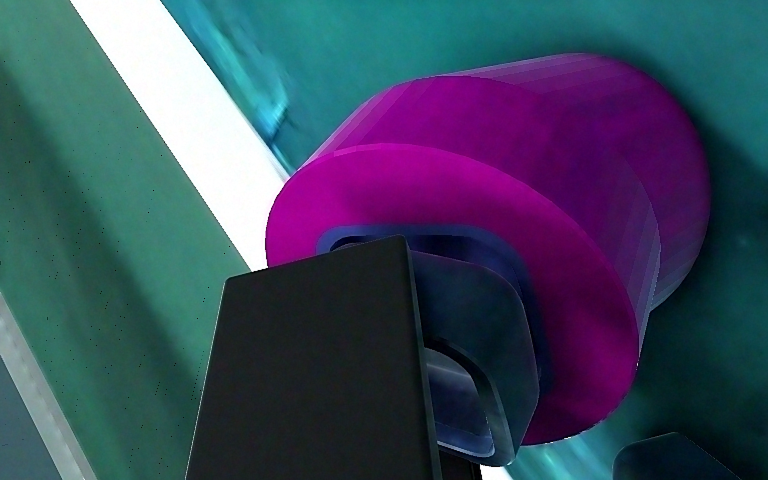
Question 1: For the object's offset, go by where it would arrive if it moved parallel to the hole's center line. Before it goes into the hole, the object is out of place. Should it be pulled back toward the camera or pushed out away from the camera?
Pushed out

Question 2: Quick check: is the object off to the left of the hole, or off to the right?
It's off to the right.

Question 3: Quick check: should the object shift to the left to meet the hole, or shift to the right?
It should shift to the left.

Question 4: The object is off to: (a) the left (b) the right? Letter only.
b

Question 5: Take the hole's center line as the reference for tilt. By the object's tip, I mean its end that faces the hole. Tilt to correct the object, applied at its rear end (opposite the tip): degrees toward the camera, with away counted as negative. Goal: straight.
10.1°

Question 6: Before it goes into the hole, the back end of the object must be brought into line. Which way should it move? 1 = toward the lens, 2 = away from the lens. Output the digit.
1

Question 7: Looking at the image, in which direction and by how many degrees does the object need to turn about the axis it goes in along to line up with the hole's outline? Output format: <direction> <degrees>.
counterclockwise 7.5

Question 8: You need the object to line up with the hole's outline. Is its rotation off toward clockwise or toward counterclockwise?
It's off toward clockwise.
